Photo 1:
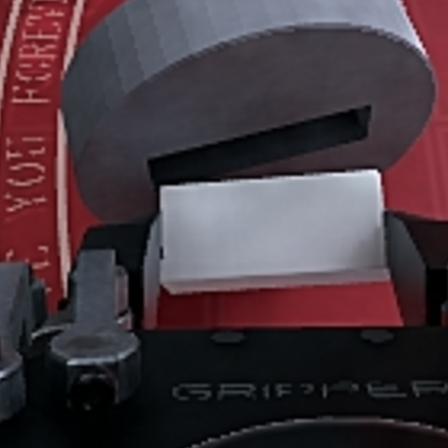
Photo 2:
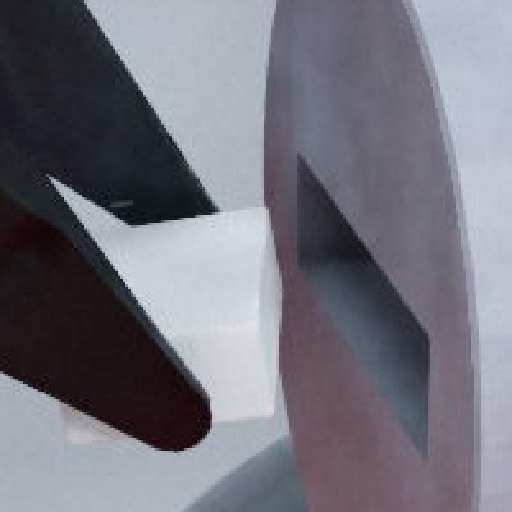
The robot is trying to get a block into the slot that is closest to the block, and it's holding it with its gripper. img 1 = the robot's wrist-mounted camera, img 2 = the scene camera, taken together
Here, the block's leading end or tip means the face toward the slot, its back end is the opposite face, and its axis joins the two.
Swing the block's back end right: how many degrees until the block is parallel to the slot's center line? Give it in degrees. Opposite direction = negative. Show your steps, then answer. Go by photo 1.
Leading end at (270, 185)
20 mm back along its center line: (273, 270)
If it were straight, that would be at (296, 262)
The difference has a component of 24.8 px left
At about 4.55 px/mm, that's 24.8 / 4.55 = 5.5 mm
Its back end leans asin(5.5 / 20) = 16° that way, so its leading end points right
Answer: 16
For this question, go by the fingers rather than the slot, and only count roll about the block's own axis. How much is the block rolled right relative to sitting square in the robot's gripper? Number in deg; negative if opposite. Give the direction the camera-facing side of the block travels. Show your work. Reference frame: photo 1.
Across its leading end, its midline runs from (164, 193) to (380, 177)
Square in the fingers, that would run from (162, 187) to (379, 183)
So it's rolled about 10° left
Answer: -10
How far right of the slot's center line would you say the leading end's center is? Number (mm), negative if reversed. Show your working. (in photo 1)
Leading end at (270, 185), slot at (261, 148)
Gap along the axis ≈ 10.2 mm
Pushed straight in, it lands at (258, 148)
Its miss has a component of 2.8 px left
Scale that way ≈ 4.25 px/mm
Offset = 2.8 / 4.25 = 0.7 mm
Answer: -0.7
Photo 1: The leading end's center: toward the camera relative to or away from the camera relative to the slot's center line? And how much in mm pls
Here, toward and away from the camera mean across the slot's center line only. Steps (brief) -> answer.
Photo 1: leading end at (270, 185), slot at (261, 148)
Photo 2: leading end at (271, 305), slot at (359, 300)
Let g be the gap along the axis, d the offset away from photo 1's camera, and s the offset to the right in photo 1
s ≈ -0.7 mm
In photo 1 it looks 8.7 mm out along the axis: 0.86 g + 0.51 d = 8.7
In photo 2 it looks -0.4 mm across the axis (down is positive): 0.96 d + 0.27 s = -0.4
Solving: g = 10.2 mm, d = -0.2 mm
Answer: toward, 0.2 mm
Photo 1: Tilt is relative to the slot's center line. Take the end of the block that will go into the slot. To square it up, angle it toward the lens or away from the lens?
Away from the lens
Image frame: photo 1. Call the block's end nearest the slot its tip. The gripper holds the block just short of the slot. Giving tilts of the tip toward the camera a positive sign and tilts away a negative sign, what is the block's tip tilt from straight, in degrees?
+8°
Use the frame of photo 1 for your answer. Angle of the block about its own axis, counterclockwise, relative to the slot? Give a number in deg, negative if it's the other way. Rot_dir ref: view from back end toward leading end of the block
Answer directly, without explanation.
10
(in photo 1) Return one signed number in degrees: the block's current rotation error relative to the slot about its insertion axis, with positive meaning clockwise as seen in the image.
-10
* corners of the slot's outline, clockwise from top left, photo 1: (146, 159), (372, 104), (367, 138), (152, 191)
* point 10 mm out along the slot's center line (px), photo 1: (273, 184)
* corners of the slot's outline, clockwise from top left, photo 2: (297, 150), (430, 338), (426, 463), (296, 266)
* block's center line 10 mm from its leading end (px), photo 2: (184, 320)
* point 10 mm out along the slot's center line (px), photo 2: (274, 309)
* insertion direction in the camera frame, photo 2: [0.96, -0.13, 0.24]
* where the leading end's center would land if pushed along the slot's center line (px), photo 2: (357, 296)
